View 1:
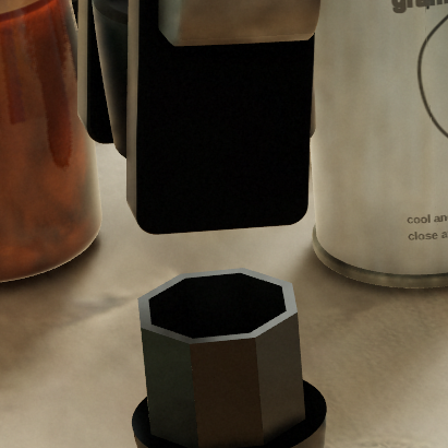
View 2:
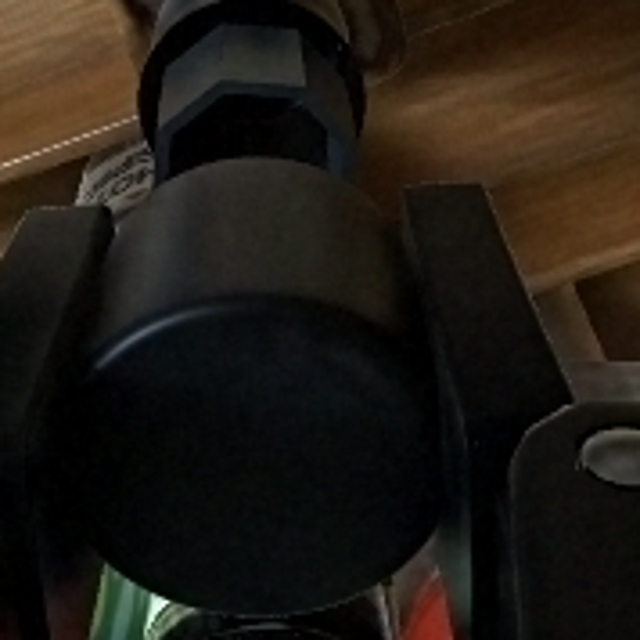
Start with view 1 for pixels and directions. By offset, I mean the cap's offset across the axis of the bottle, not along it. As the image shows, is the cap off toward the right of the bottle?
Yes
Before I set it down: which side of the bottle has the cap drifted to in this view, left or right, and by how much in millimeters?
Right, 1.6 millimeters
